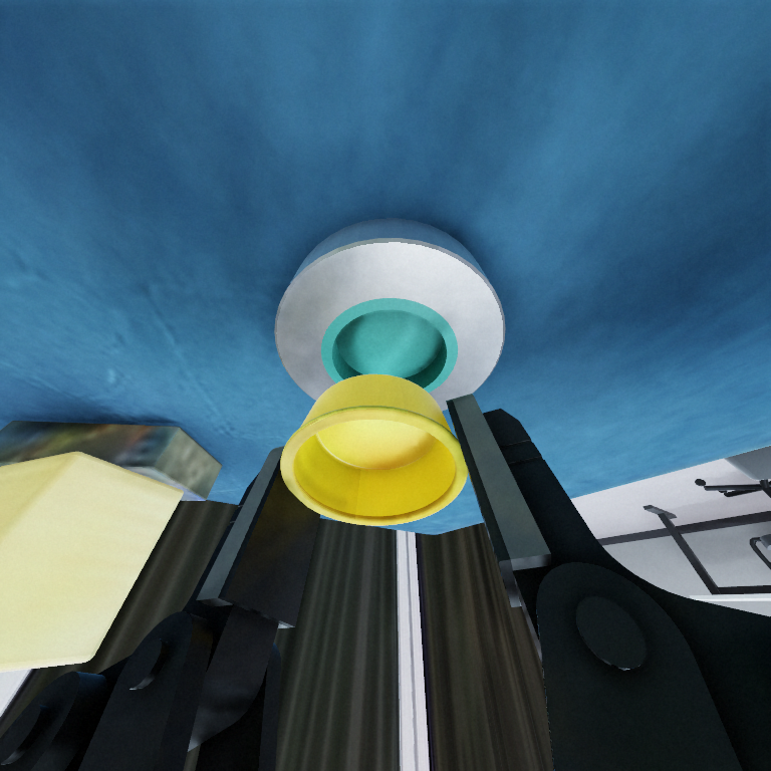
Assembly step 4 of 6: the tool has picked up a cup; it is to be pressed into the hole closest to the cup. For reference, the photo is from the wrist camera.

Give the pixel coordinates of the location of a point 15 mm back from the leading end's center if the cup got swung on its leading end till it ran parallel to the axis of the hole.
(375,474)
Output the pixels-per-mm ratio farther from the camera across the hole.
1.8
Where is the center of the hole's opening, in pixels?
(389,360)
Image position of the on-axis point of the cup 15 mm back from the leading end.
(375,467)
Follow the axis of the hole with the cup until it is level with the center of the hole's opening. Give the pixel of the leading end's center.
(379,360)
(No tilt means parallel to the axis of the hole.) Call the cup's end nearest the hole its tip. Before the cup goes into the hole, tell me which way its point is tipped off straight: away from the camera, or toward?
Away
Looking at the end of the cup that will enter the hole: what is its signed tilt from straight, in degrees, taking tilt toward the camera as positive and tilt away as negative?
-13°
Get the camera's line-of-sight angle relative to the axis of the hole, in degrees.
42°
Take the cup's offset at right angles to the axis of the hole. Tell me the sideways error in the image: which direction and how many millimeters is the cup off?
Left, 4 mm
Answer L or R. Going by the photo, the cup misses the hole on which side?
L
